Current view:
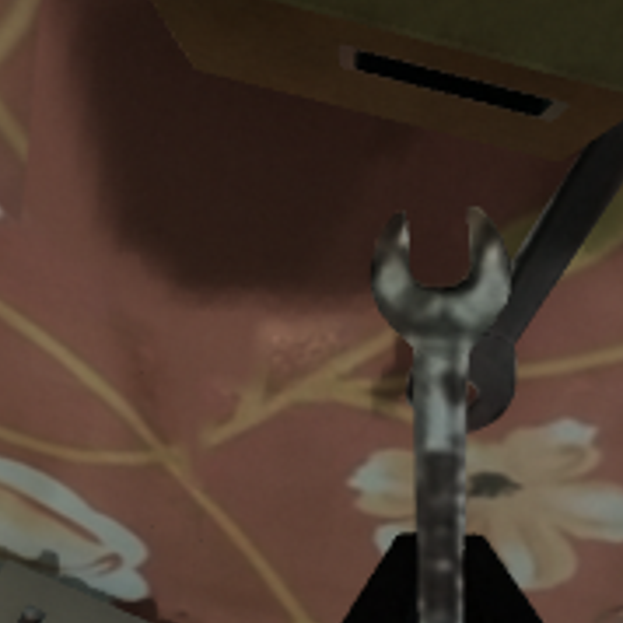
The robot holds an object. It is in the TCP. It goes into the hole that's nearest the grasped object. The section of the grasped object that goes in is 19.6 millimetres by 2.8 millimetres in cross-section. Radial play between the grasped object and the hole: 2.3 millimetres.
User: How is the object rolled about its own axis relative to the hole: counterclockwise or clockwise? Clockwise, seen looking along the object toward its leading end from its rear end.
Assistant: Counterclockwise
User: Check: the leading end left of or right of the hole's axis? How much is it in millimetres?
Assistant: Right, 2.1 mm
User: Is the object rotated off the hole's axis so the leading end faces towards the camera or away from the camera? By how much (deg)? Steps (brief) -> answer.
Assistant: If it were straight, the object would be seen about 81° from end-on
It's seen about 92° from end-on
Its rear end leans 92 - 81 = 11° away from the camera, so its leading end points towards the camera
Answer: Towards, 11°
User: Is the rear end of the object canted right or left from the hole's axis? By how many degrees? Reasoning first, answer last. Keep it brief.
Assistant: Leading end at (439, 206)
50 mm back along its center line: (437, 539)
If it were straight, that would be at (357, 556)
The difference has a component of 78.1 px right
At about 6.82 px/mm, that's 78.1 / 6.82 = 11.5 mm
Its rear end leans asin(11.5 / 50) = 13° that way, so its leading end points left
Answer: Right, 13°
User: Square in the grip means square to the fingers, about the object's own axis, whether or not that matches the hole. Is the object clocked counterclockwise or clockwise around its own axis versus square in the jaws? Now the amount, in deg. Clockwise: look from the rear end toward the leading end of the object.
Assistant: Counterclockwise, 1°
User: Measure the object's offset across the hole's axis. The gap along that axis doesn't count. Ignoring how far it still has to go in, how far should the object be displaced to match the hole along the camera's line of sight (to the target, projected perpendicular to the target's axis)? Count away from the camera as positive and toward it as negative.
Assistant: -10.6 mm
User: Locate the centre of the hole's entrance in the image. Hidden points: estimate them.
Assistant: (451, 84)
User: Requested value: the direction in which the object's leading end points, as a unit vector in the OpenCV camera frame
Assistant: [-0.01, -0.97, -0.23]
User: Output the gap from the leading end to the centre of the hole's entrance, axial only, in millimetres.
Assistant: 13.0 mm
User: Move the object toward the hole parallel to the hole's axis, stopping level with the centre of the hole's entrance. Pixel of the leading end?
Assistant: (461, 113)
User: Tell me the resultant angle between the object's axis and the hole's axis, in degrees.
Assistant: 17°
